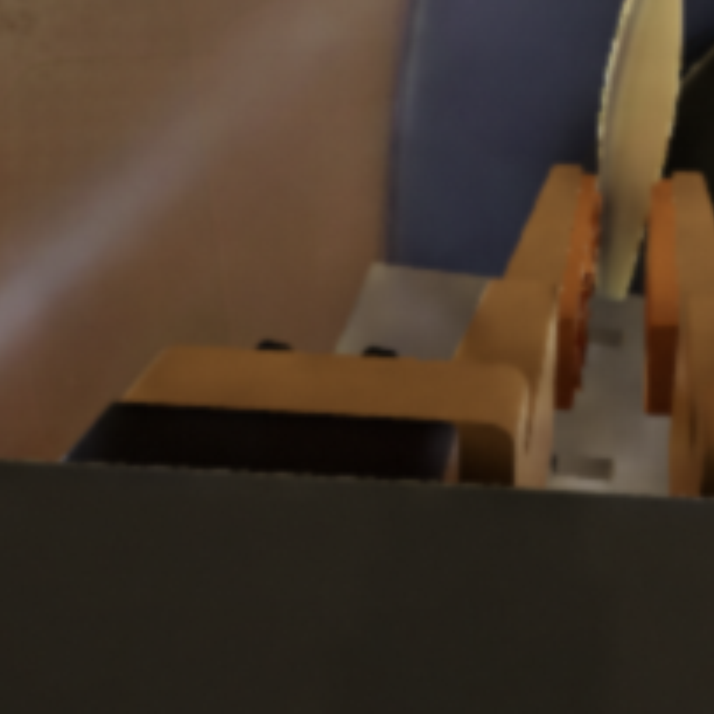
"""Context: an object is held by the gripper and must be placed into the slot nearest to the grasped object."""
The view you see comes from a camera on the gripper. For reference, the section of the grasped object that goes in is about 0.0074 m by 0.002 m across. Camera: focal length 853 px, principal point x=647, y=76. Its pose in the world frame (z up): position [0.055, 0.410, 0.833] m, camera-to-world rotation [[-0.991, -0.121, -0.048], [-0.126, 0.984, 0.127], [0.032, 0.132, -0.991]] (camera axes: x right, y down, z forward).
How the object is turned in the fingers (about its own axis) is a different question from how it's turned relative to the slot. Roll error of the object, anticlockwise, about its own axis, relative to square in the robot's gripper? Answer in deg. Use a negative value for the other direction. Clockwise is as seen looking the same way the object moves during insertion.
+6

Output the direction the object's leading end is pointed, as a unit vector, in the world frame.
[0.00, 0.93, -0.38]

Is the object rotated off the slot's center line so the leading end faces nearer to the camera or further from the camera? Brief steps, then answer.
If it were straight, the object would be seen about 41° from end-on
It's seen about 46° from end-on
Its tail end leans 46 - 41 = 5° further from the camera, so its leading end points nearer to the camera
So: nearer

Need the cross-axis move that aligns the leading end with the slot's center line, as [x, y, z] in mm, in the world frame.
[0.9, 0.0, 0.1]

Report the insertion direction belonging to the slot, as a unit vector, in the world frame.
[0.00, 0.89, -0.46]

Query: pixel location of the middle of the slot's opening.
x=598, y=336

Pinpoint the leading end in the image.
x=610, y=296

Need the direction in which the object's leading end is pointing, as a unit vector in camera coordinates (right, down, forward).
[-0.13, 0.86, 0.49]

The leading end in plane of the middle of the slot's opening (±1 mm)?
no

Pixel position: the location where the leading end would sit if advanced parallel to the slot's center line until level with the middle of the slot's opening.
x=604, y=336
